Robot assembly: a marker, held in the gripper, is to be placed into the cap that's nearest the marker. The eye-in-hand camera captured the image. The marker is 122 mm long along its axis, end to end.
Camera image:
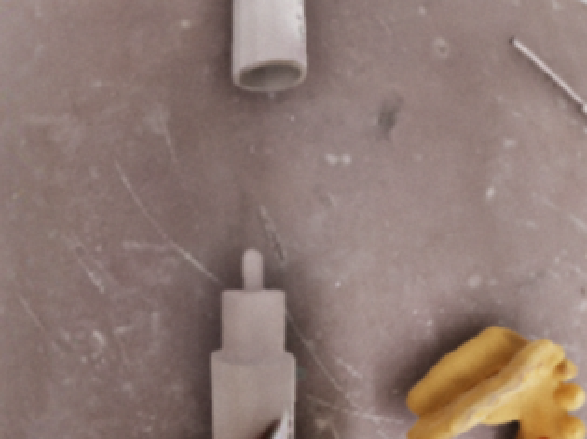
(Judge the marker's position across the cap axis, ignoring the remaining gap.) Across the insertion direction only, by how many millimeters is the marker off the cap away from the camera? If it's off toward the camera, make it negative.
-7 mm
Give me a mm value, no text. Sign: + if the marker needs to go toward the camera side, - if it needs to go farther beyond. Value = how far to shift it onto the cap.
-7
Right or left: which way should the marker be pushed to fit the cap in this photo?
It should be pushed to the right.
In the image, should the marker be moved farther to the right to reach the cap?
Yes
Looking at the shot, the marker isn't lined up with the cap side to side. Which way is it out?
Left
